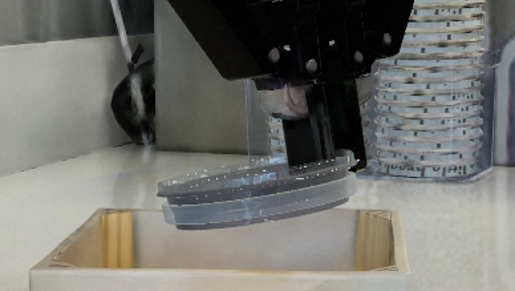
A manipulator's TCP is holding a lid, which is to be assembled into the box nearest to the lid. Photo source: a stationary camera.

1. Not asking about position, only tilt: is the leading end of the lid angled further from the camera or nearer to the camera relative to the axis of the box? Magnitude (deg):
4 degrees nearer

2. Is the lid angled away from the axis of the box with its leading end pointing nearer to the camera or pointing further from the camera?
nearer

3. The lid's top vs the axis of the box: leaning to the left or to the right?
left

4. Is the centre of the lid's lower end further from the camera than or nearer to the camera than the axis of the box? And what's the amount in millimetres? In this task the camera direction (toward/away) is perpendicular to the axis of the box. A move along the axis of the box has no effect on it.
Unclear from this view: somewhere between 7.0 mm nearer and 5.0 mm further. I'd look again from closer, or from another side.
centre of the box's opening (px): [233, 238]
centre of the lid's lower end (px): [262, 213]
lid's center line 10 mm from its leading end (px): [258, 187]
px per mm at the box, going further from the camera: 0.5
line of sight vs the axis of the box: 79 degrees
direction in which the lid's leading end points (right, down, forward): [0.16, 0.99, -0.02]
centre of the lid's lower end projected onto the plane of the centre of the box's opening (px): [262, 239]
